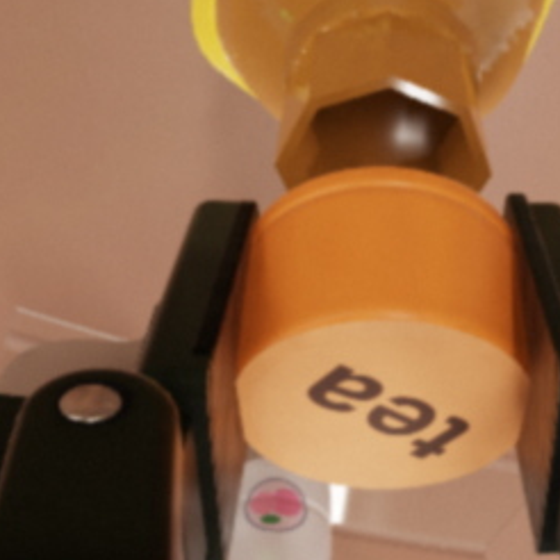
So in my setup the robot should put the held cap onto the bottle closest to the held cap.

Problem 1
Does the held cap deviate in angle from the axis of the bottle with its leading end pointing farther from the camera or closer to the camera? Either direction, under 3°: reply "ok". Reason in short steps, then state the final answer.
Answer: Leading end at (381, 264)
20 mm back along its center line: (382, 409)
If it were straight, that would be at (384, 397)
The difference has a component of 12.9 px farther from the camera
At about 6.47 px/mm, that's 12.9 / 6.47 = 2.0 mm
Its back end leans asin(2.0 / 20) = 6° that way, so its leading end points closer to the camera
So: closer
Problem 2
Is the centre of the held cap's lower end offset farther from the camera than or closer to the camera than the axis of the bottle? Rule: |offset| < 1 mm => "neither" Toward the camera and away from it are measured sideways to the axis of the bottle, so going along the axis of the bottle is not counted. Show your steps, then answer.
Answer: Leading end at (381, 264), bottle at (384, 170)
Gap along the axis ≈ 10.3 mm
Pushed straight on, it lands at (380, 208)
Its miss has a component of 38.3 px farther from the camera
Scale that way ≈ 6.64 px/mm
Offset = 38.3 / 6.64 = 5.8 mm
So: farther
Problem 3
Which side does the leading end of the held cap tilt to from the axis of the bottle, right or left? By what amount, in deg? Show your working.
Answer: Leading end at (381, 264)
20 mm back along its center line: (382, 409)
If it were straight, that would be at (384, 397)
The difference has a component of 1.7 px left
At about 10.21 px/mm, that's 1.7 / 10.21 = 0.2 mm
Its back end leans asin(0.2 / 20) = 1° that way, so its leading end points right
So: right, 1°
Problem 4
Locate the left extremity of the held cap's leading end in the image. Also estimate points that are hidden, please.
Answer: (244, 264)
